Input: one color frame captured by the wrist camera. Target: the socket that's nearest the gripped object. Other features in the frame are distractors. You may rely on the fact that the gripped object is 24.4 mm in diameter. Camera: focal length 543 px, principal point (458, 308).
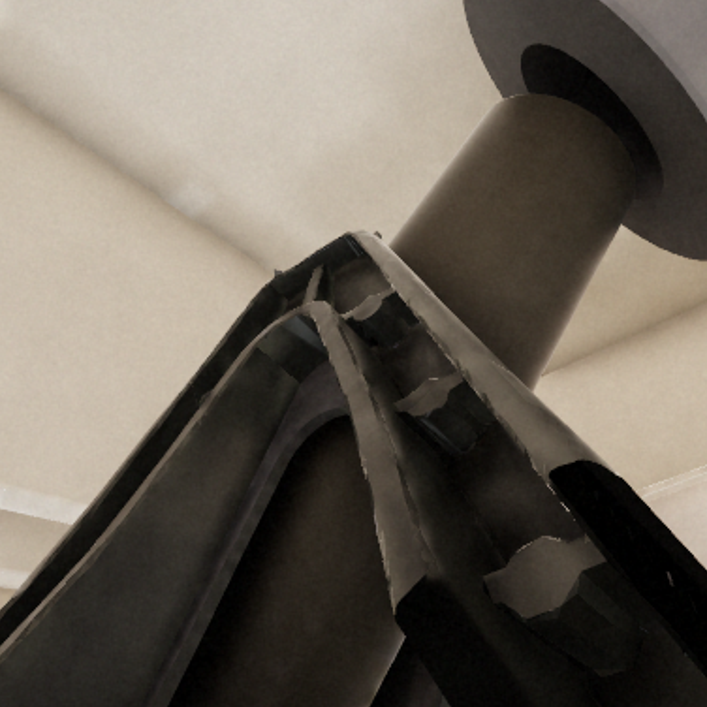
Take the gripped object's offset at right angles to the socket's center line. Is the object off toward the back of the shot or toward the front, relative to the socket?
Toward the back
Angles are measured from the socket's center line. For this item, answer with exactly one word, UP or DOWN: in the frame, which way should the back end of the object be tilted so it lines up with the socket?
UP
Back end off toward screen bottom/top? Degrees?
Toward screen bottom, 11°
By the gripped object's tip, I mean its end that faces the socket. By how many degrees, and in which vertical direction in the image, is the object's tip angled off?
11° up
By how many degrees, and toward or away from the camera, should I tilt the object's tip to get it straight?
27 degrees, toward the camera.
